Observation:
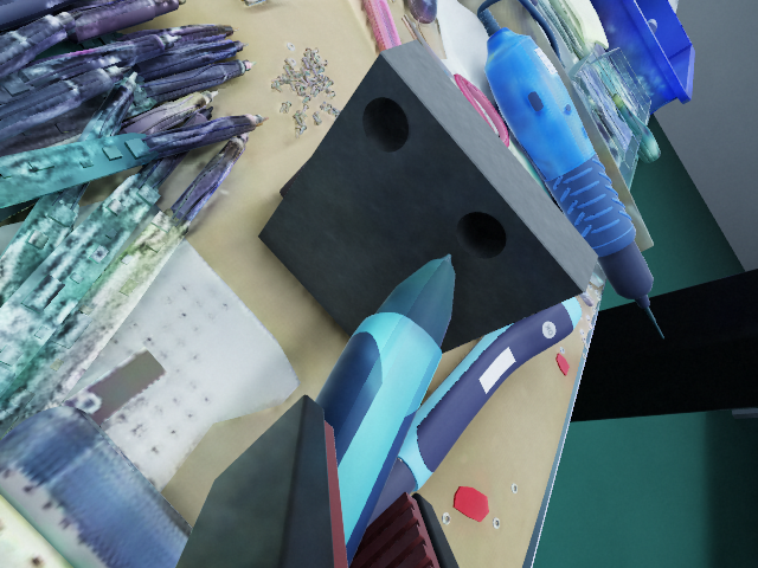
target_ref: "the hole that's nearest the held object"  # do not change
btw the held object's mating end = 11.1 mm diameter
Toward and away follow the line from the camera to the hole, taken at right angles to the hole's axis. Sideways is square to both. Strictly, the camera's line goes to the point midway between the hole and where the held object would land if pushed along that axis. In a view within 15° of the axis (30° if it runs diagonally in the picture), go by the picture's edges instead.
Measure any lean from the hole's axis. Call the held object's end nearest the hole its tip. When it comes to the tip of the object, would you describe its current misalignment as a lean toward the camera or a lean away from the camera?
Toward
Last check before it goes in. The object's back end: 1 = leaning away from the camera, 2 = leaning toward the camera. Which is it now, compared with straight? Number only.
1
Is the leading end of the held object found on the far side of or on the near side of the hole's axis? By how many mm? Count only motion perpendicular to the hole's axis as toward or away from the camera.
far side, 6 mm
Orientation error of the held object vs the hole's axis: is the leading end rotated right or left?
left
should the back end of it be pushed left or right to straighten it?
left
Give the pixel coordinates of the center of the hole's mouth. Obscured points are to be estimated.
[480, 236]
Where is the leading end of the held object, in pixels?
[449, 255]
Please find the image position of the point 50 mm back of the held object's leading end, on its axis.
[361, 403]
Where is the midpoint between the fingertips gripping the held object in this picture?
[328, 508]
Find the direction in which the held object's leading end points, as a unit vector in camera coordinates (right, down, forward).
[0.47, -0.67, 0.57]
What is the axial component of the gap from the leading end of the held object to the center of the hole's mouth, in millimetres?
7 mm
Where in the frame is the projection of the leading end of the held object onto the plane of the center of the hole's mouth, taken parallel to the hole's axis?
[459, 243]
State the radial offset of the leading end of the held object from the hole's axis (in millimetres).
7 mm
